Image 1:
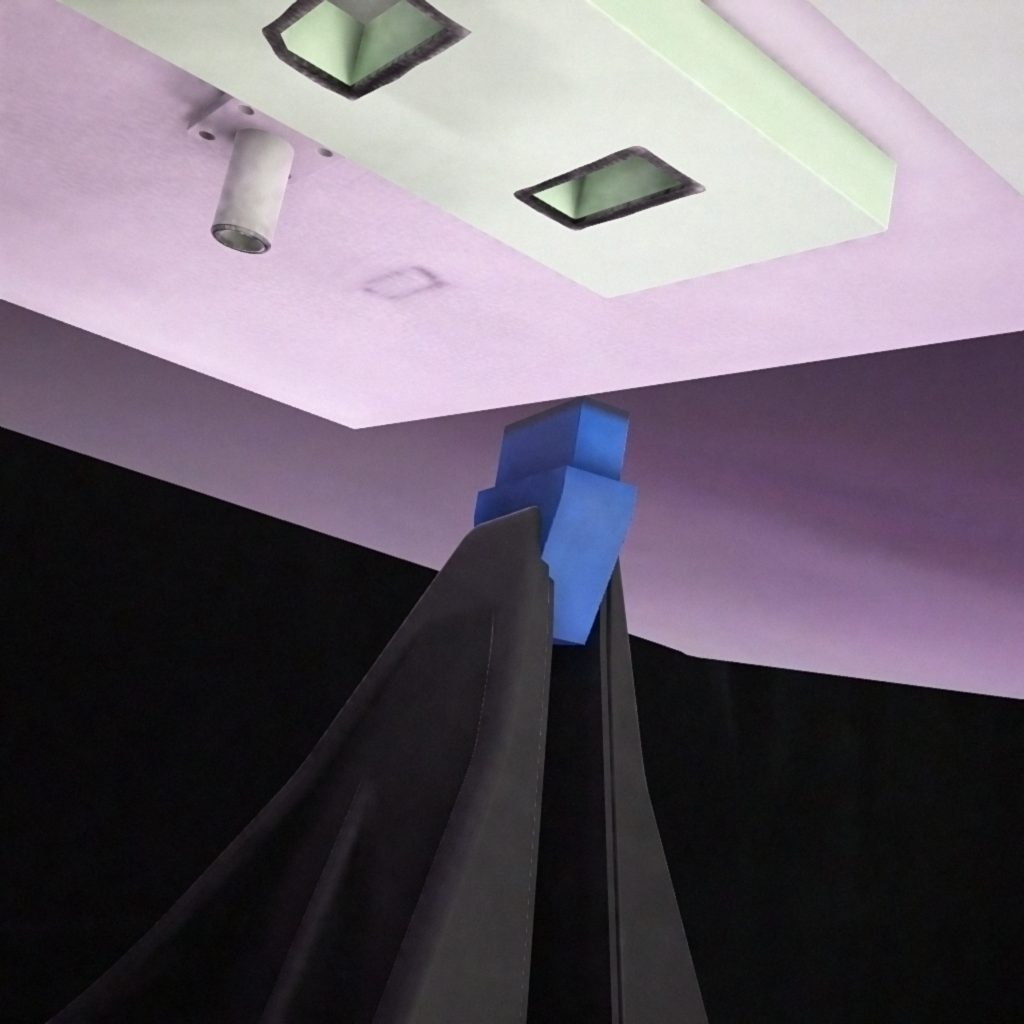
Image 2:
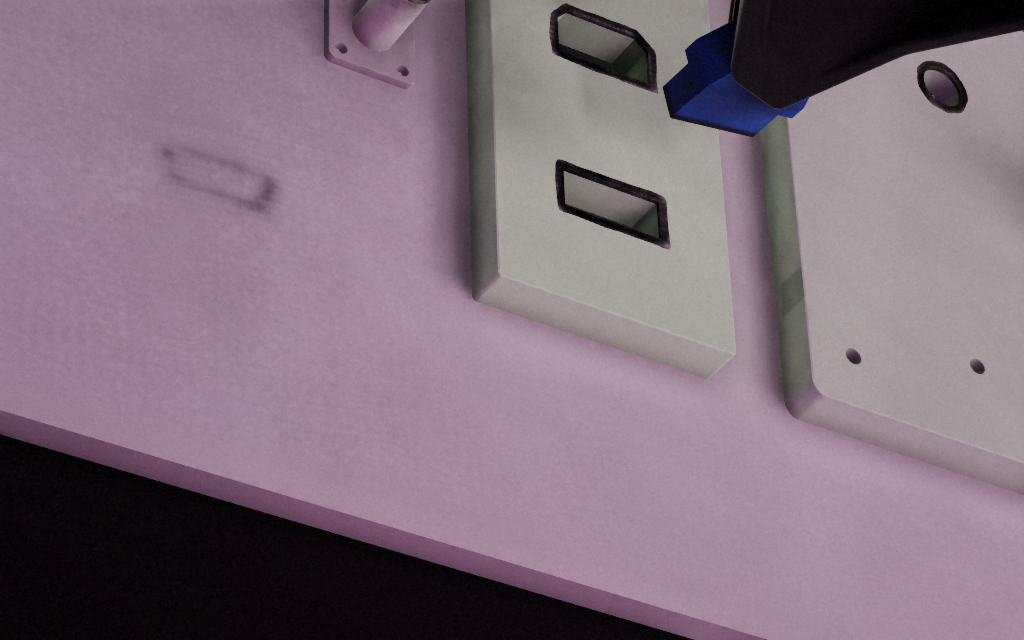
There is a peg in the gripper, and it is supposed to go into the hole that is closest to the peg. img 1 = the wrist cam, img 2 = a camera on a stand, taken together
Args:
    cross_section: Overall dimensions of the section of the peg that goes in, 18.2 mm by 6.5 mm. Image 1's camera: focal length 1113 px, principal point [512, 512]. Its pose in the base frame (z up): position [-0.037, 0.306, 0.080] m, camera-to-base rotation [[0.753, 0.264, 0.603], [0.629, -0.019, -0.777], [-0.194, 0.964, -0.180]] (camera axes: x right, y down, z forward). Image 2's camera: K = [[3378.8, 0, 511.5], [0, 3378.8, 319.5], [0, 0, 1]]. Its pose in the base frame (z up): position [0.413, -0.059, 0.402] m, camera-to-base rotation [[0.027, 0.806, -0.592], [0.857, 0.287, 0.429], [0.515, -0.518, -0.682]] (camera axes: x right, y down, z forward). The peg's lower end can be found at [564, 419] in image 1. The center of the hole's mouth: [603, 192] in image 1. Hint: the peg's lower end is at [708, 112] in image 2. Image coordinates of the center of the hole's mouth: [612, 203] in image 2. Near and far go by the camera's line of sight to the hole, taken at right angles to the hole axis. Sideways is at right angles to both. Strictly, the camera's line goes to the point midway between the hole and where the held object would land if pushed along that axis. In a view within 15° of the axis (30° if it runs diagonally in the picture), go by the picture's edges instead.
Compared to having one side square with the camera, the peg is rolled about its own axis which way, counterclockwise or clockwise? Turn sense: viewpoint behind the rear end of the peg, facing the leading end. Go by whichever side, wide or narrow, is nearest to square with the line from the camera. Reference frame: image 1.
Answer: Clockwise

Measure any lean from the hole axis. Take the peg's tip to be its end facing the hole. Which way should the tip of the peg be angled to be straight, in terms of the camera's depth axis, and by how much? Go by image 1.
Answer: Toward the camera, 2.2°

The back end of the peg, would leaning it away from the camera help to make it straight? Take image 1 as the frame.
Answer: Yes

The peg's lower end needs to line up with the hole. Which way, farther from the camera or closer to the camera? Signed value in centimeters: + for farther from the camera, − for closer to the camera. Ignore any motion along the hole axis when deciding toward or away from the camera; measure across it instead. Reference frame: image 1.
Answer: 0.0

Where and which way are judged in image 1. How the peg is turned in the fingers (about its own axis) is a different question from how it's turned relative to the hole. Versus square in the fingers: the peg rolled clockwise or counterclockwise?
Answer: Counterclockwise

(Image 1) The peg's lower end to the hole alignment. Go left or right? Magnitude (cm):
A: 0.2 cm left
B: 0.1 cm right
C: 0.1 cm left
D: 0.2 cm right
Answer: C

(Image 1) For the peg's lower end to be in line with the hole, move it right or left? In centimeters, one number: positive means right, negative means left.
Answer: -0.1

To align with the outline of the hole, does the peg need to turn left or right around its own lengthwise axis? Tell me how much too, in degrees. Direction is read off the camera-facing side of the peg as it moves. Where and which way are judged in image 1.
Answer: Right, 11.3°

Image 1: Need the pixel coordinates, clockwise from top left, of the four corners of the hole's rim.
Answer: [525, 196], [638, 154], [687, 187], [573, 224]

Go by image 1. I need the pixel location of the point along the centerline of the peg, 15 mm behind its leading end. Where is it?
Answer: [545, 541]

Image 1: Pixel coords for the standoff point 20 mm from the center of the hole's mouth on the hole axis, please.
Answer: [574, 343]

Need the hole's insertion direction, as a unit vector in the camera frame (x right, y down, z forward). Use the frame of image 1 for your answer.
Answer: [0.19, -0.96, 0.18]

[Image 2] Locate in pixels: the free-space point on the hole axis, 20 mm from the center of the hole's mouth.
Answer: [674, 140]

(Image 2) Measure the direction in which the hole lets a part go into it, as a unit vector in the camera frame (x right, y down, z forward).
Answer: [-0.52, 0.52, 0.68]

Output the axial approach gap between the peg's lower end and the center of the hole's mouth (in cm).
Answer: 3.0 cm

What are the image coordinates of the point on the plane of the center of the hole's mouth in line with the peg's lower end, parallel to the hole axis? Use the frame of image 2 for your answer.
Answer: [615, 206]

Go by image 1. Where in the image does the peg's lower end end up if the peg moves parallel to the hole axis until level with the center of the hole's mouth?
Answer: [608, 192]

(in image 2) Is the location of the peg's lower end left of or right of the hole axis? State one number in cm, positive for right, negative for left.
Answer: +0.1

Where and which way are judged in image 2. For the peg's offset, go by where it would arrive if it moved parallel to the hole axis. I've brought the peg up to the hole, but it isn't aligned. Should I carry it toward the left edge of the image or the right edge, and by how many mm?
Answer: The left edge, 1 mm
